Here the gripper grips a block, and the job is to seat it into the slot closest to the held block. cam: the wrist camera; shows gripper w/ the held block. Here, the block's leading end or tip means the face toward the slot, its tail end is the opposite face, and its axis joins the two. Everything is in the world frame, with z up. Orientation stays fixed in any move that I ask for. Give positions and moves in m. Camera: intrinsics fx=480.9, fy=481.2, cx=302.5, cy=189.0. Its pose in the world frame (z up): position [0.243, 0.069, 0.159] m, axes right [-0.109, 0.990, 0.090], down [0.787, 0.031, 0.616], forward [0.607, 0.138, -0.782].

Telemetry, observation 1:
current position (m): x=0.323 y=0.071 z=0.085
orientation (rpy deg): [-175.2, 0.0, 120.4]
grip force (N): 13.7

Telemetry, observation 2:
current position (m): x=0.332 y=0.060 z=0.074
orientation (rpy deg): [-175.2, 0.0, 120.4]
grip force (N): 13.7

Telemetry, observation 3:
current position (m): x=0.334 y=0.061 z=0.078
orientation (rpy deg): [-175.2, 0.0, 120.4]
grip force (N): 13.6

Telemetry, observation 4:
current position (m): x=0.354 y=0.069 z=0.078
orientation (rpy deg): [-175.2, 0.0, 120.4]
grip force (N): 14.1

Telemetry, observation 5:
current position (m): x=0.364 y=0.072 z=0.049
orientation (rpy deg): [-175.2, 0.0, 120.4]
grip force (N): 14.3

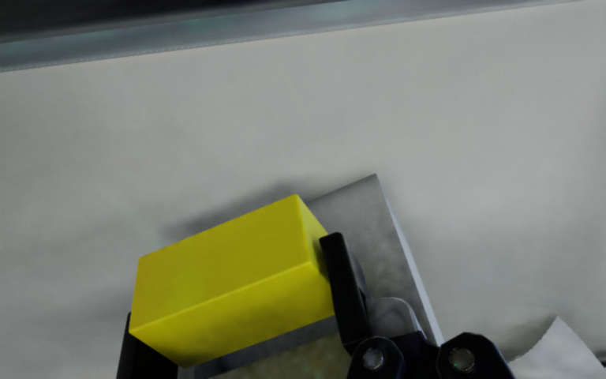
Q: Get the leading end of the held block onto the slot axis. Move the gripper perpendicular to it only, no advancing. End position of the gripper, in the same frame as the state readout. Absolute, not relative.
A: x=0.364 y=0.072 z=0.049
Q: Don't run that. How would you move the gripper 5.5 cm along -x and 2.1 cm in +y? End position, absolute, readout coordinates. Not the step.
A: x=0.309 y=0.093 z=0.049
